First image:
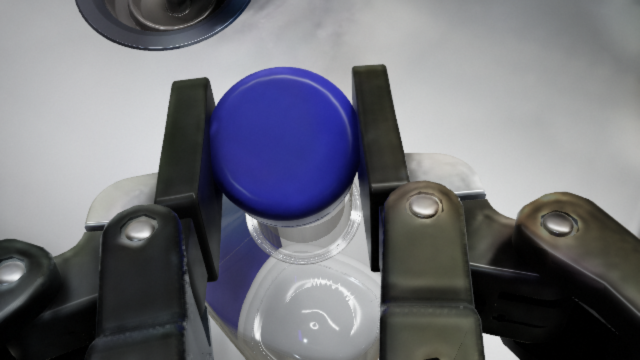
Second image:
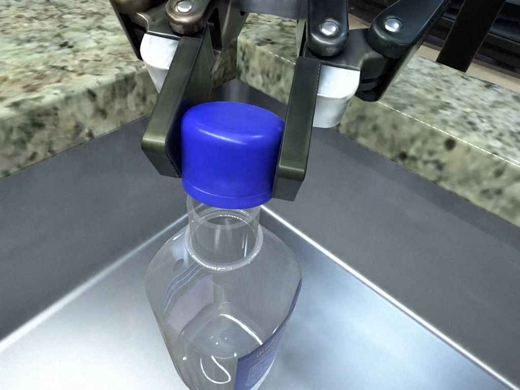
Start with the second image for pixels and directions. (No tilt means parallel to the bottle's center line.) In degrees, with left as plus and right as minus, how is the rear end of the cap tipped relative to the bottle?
-3°
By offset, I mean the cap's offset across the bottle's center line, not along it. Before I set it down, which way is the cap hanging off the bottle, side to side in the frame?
Right
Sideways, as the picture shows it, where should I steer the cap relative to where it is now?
Further left
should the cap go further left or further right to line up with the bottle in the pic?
further left
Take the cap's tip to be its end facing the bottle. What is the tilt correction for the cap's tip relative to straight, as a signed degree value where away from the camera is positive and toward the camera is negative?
+14°
